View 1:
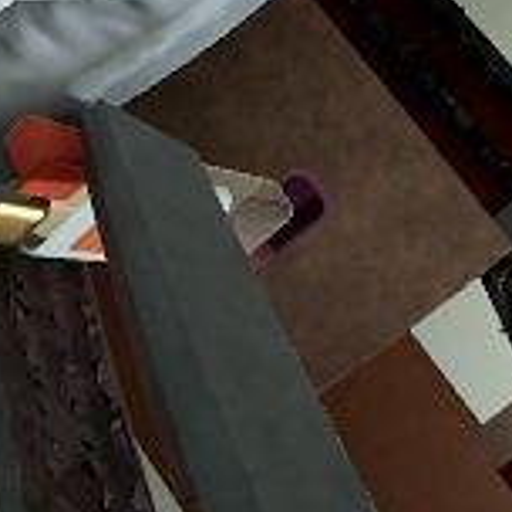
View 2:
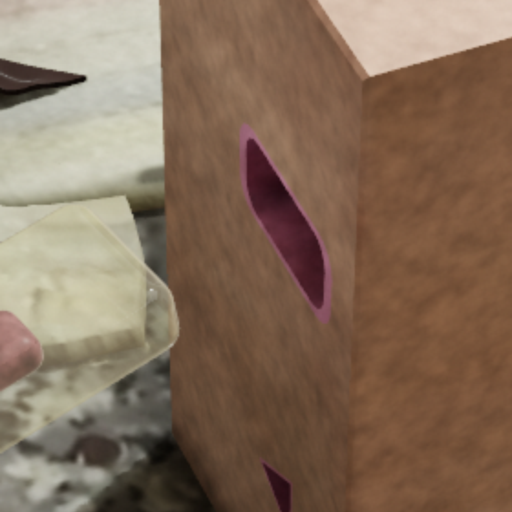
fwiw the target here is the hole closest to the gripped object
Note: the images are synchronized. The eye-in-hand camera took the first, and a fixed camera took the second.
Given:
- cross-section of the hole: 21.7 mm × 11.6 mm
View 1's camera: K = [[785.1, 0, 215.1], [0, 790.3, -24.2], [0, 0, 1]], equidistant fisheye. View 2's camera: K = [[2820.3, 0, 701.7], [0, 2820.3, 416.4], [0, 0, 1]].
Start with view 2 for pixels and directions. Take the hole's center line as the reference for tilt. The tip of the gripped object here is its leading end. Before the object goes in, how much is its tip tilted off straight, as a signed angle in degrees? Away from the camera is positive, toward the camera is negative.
+2°
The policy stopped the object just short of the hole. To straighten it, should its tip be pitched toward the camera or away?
Its tip should be pitched toward the camera.
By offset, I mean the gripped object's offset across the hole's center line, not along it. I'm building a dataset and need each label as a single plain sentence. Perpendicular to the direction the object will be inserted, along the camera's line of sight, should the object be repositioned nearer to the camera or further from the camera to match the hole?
It should be repositioned further from the camera.
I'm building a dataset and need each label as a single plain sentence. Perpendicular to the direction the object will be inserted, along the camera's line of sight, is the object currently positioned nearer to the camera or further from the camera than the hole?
It is positioned nearer to the camera.
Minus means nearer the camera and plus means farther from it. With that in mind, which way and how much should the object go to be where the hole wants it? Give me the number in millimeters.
+3 mm
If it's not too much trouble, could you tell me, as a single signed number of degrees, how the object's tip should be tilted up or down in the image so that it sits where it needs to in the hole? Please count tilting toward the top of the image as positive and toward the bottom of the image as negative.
-14°
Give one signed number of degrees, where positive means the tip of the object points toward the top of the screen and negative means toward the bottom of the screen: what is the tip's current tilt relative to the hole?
14
